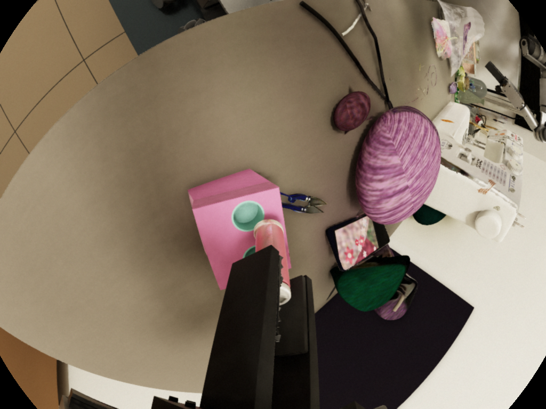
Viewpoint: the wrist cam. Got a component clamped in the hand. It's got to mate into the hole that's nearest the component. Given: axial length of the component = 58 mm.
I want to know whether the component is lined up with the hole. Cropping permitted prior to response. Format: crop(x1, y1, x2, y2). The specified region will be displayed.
crop(200, 170, 300, 270)
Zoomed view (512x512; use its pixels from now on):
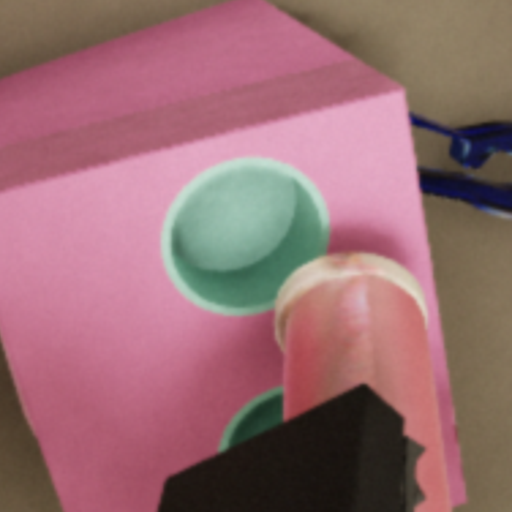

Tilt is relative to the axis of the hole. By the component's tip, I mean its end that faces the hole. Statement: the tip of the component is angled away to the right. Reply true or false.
true

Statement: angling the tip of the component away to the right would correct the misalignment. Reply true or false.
false

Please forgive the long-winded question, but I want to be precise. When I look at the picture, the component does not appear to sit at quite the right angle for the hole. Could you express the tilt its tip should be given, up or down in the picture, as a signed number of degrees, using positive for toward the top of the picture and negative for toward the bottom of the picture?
-15°

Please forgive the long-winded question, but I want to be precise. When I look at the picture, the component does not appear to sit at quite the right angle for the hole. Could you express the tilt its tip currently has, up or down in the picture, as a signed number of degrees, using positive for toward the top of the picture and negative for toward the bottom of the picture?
+15°

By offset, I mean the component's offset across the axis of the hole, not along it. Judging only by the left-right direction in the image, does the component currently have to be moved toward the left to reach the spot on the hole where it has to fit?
Yes

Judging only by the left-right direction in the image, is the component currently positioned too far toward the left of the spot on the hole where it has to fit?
No

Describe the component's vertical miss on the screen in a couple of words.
Too far down

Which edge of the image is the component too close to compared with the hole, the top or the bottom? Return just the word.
bottom

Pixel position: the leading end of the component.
(350, 308)

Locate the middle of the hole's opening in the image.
(246, 238)

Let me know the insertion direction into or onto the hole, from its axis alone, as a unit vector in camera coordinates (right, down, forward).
[-0.31, -0.28, 0.91]

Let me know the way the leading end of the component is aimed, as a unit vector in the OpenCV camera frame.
[-0.05, -0.53, 0.84]

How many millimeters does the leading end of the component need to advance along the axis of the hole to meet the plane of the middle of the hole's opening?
15 mm

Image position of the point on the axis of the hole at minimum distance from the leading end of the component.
(270, 275)

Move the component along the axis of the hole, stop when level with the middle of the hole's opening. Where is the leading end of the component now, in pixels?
(321, 269)
